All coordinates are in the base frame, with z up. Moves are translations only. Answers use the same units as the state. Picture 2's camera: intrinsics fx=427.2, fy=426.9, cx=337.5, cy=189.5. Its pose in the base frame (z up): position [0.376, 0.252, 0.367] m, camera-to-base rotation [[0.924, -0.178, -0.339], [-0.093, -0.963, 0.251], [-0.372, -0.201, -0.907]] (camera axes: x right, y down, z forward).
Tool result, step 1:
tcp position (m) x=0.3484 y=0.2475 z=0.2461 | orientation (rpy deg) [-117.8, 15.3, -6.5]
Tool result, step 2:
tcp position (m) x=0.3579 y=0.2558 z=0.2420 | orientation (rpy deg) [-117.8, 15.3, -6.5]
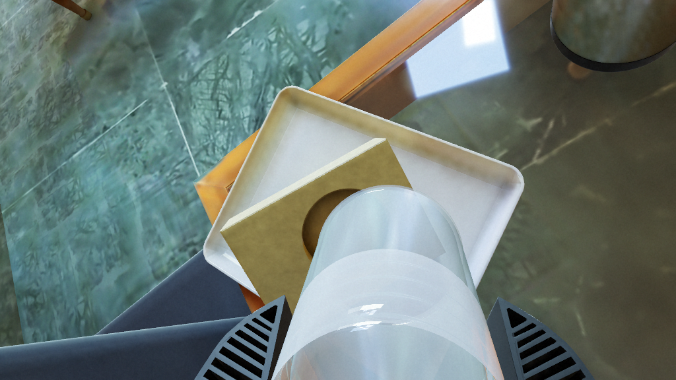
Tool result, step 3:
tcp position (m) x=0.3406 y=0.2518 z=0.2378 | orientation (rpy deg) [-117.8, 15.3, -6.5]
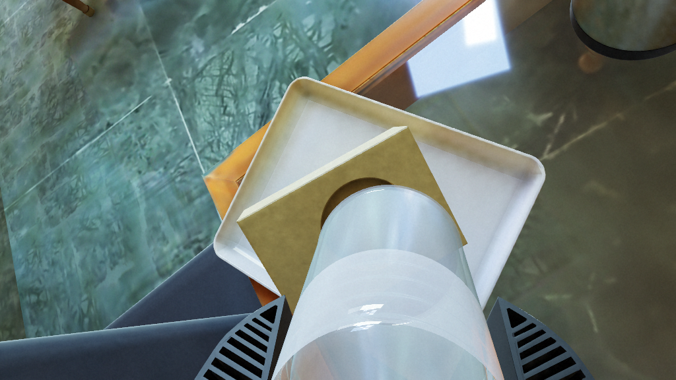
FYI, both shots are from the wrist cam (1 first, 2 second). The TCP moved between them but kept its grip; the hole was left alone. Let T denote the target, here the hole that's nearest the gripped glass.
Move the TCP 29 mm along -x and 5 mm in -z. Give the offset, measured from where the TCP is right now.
x=-0.0290 y=0.0000 z=-0.0050

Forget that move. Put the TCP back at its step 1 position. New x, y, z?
x=0.3484 y=0.2475 z=0.2461
